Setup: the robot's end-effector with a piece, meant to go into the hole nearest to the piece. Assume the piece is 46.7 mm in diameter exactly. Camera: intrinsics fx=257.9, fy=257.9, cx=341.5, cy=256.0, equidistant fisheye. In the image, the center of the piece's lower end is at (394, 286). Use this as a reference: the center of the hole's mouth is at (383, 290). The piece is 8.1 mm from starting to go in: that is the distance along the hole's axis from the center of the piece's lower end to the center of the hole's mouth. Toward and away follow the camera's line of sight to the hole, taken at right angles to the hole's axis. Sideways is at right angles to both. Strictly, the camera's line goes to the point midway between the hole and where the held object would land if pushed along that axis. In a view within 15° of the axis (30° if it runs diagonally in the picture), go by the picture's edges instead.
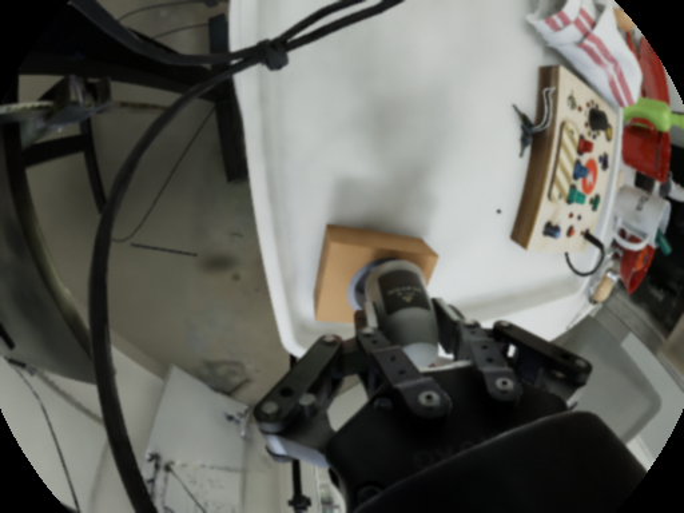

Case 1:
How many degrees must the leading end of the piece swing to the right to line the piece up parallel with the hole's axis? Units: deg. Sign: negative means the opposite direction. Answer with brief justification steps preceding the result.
Leading end at (394, 286)
50 mm back along its center line: (408, 333)
If it were straight, that would be at (419, 331)
The difference has a component of 10.7 px to the left
At about 1.65 px/mm, that's 10.7 / 1.65 = 6.5 mm
Its rear end leans asin(6.5 / 50) = 7° that way, so its leading end points to the right
Final answer: -7

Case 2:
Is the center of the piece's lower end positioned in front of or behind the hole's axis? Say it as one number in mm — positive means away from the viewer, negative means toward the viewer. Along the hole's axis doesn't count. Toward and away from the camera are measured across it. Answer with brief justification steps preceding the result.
Leading end at (394, 286), hole at (383, 290)
Gap along the axis ≈ 8.1 mm
Pushed straight in, it lands at (391, 280)
Its miss has a component of 4.7 px toward the viewer
Scale that way ≈ 0.99 px/mm
Offset = 4.7 / 0.99 = 4.7 mm
Final answer: -4.7

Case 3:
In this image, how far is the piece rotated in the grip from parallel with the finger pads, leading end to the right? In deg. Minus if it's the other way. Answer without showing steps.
0

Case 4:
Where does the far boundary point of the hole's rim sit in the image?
(393, 309)

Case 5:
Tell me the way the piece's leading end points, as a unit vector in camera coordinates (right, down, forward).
[0.00, -0.48, 0.88]

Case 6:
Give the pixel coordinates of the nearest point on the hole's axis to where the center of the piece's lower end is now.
(386, 296)
